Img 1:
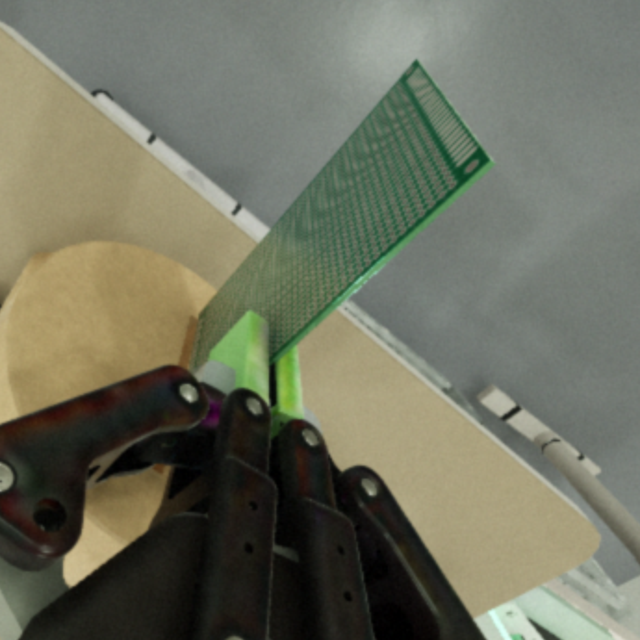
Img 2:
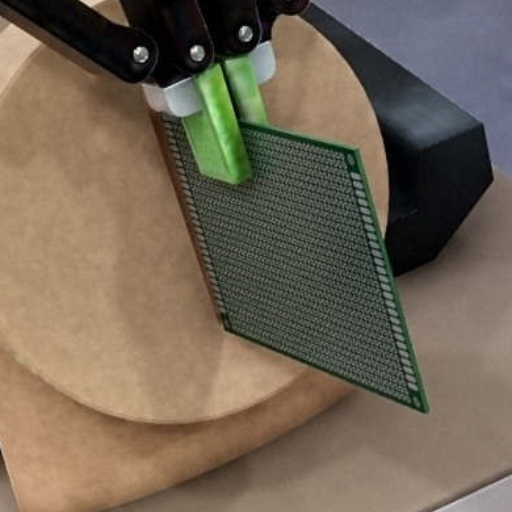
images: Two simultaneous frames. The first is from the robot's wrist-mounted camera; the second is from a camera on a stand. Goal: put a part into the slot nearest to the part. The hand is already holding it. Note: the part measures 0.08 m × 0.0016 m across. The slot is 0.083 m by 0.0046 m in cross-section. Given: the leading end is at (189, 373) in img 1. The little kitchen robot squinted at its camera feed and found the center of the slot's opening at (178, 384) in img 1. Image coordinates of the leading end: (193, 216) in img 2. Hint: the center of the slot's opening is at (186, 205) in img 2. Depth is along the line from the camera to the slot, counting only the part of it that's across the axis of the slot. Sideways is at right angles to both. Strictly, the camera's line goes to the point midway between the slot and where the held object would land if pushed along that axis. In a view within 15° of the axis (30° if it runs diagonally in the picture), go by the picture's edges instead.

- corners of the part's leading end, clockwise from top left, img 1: (199, 313), (202, 315), (175, 453), (171, 451)
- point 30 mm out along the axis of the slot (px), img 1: (228, 346)
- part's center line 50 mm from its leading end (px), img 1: (268, 289)
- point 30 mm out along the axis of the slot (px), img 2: (219, 218)
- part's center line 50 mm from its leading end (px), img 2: (269, 242)
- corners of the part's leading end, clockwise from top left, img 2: (156, 100), (160, 98), (228, 328), (224, 330)
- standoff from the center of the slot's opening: 5 mm
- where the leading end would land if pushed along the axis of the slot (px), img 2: (187, 214)
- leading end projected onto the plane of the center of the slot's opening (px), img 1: (180, 380)

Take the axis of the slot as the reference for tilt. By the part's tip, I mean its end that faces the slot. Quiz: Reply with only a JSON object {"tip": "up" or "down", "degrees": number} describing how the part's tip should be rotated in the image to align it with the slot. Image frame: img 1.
{"tip": "up", "degrees": 8}

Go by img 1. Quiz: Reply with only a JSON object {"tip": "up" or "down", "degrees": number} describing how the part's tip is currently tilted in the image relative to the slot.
{"tip": "down", "degrees": 8}

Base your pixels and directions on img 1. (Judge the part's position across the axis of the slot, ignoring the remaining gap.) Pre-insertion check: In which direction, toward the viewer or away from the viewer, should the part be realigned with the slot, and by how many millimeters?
Toward the viewer, 3 mm

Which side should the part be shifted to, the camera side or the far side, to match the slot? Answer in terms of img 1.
The camera side, 3 mm.
